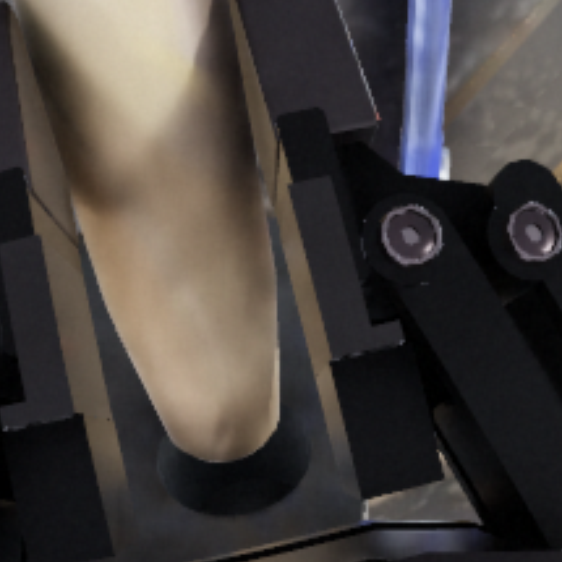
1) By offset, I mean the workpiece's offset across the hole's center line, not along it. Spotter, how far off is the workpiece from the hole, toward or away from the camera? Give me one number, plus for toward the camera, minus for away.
-2.2 mm
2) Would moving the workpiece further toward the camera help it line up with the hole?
Yes
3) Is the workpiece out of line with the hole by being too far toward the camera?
No
